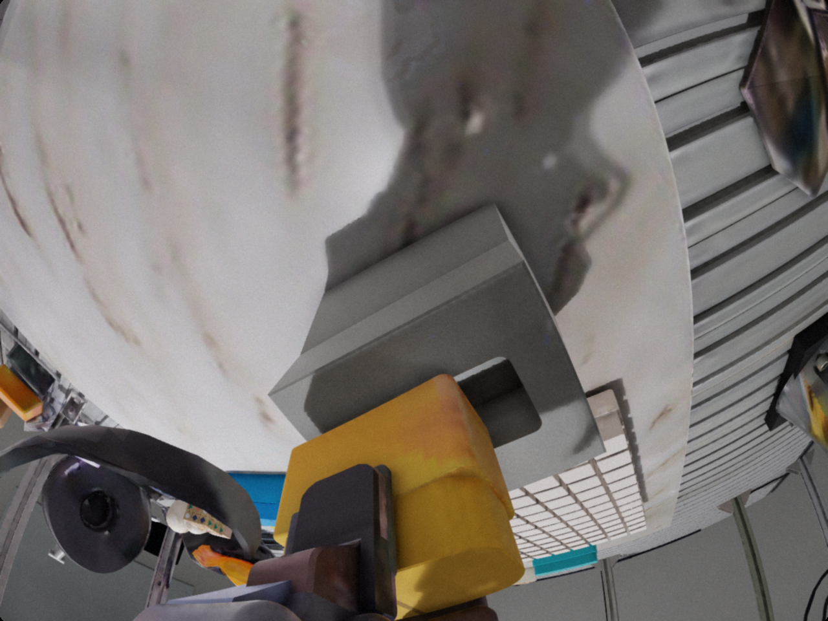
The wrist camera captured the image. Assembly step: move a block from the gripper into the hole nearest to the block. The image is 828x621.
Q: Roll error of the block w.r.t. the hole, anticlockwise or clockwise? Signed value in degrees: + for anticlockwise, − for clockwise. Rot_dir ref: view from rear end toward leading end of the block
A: -1
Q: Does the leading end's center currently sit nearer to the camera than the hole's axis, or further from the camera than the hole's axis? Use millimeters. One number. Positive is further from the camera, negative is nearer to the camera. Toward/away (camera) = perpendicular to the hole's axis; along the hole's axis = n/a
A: 5.0
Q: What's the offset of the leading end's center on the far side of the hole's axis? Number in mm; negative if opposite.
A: 5.0
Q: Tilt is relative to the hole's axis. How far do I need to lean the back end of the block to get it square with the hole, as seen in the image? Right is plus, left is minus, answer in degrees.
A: -12°
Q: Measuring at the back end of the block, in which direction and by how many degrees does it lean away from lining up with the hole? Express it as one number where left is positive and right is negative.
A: -12°
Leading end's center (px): [387, 445]
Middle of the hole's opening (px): [439, 430]
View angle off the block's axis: 44°
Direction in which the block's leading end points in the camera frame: [-0.08, -0.38, 0.92]
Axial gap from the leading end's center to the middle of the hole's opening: 7.5 mm
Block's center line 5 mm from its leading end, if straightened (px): [384, 455]
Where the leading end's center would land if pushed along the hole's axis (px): [391, 431]
